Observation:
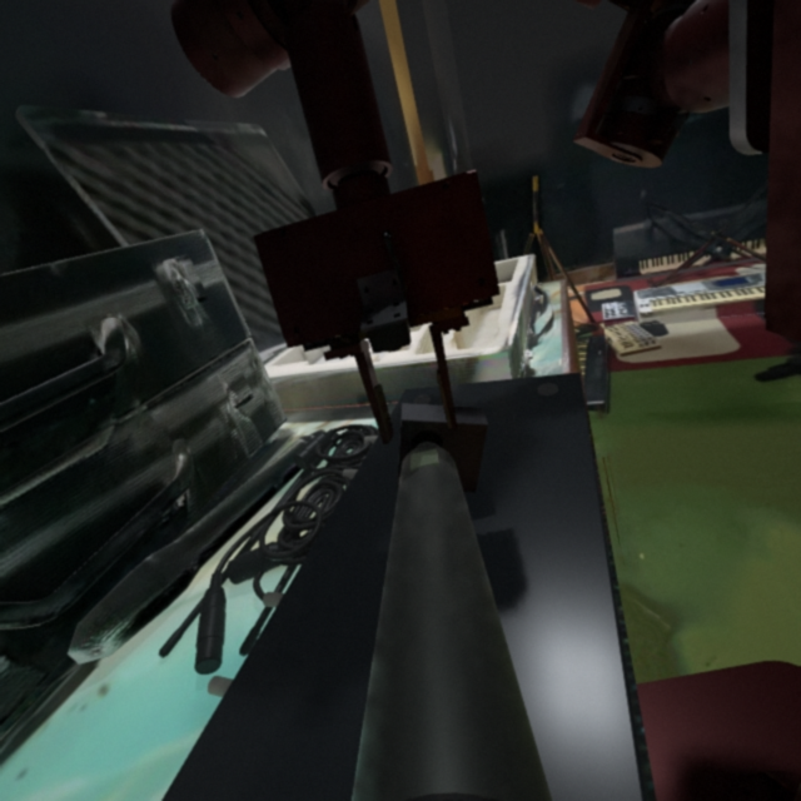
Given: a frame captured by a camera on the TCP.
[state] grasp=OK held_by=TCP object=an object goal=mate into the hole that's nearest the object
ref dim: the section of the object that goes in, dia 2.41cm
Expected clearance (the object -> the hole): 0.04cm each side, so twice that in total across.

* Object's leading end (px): x=427, y=455
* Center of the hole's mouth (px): x=426, y=444
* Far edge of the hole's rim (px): x=427, y=457
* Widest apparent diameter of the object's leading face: 30 px
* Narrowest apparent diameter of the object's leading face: 28 px
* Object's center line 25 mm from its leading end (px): x=428, y=468
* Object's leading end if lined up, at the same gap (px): x=428, y=458
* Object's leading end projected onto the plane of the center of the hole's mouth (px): x=426, y=442
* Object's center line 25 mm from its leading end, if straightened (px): x=429, y=476
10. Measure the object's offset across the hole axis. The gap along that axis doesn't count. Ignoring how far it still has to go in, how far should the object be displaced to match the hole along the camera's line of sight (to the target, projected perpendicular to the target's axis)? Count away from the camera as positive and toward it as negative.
+1.9 mm
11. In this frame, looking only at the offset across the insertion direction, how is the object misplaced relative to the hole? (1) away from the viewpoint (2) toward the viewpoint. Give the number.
2
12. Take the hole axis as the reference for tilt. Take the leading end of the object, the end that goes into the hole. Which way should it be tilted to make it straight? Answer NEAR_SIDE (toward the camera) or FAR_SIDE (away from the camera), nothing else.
NEAR_SIDE
